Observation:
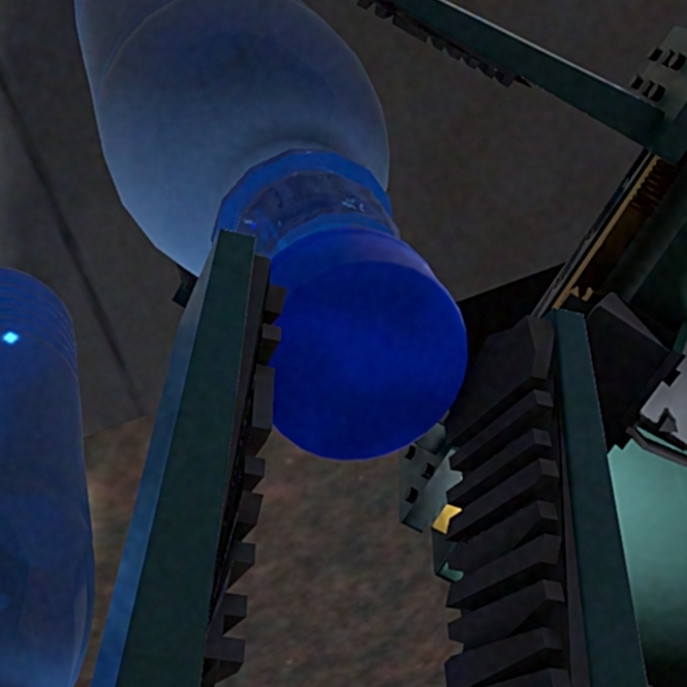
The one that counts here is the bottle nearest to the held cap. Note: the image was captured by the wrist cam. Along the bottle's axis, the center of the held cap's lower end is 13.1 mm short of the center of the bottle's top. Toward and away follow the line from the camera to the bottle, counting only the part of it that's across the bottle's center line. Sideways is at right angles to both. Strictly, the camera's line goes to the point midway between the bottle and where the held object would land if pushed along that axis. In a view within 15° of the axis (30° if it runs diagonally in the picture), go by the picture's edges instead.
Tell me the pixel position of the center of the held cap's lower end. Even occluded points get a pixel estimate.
(341, 325)
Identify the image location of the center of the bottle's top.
(333, 283)
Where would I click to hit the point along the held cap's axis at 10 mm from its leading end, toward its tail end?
(360, 357)
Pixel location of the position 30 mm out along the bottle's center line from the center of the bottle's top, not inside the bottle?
(402, 398)
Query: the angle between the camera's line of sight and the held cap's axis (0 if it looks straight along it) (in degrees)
29
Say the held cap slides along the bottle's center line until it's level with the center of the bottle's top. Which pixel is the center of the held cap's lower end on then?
(316, 280)
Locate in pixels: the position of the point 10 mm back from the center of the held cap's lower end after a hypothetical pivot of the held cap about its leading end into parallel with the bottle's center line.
(364, 364)
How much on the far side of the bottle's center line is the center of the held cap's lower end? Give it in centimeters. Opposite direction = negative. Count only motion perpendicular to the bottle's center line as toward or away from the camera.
-0.21
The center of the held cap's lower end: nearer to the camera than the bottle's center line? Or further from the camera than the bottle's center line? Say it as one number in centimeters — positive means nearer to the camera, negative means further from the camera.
0.21
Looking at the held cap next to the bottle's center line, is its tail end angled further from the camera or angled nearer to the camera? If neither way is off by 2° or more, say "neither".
Nearer
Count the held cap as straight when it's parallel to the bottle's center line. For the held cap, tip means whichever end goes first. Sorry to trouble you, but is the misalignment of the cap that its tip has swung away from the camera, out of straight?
Yes
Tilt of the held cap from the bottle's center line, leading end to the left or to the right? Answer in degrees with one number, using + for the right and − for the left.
0
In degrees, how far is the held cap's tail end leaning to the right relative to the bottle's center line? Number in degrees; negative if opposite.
0
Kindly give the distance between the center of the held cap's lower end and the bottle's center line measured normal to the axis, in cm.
0.29
